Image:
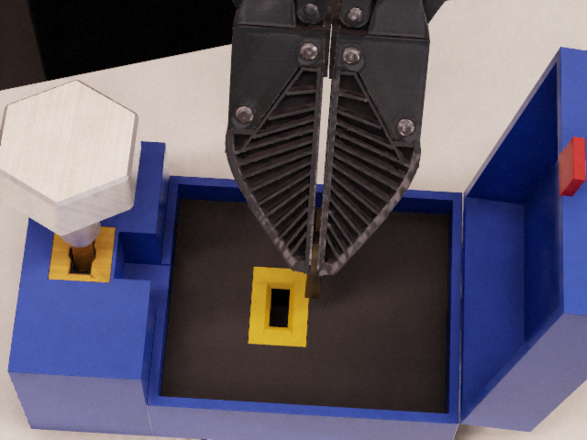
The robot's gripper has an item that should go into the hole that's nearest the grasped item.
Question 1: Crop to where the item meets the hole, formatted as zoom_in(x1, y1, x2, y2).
zoom_in(200, 170, 380, 350)
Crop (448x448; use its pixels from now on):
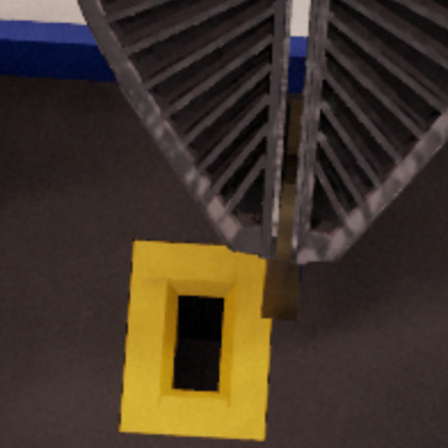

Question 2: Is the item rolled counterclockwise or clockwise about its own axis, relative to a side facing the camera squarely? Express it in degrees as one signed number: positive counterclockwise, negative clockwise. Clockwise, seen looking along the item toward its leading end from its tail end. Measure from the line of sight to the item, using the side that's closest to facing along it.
0

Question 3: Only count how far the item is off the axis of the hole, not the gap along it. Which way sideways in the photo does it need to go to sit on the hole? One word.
left

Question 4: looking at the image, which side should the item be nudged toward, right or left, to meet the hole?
left

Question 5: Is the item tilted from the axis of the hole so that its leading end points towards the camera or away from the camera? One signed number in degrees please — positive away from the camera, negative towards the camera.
-4

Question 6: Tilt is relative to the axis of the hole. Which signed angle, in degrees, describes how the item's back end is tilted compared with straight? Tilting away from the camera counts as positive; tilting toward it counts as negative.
+4°

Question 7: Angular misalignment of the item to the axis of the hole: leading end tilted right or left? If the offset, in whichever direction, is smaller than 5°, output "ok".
ok

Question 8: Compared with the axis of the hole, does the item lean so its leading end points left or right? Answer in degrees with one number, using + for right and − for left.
-1
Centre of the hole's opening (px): [198, 338]
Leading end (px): [282, 277]
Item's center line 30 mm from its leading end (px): [292, 158]
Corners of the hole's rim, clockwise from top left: [171, 282], [233, 286], [225, 395], [163, 391]
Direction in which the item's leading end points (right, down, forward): [-0.03, 0.49, 0.87]
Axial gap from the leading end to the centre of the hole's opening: 18.2 mm
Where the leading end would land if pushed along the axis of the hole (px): [278, 334]
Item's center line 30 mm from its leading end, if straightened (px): [289, 174]
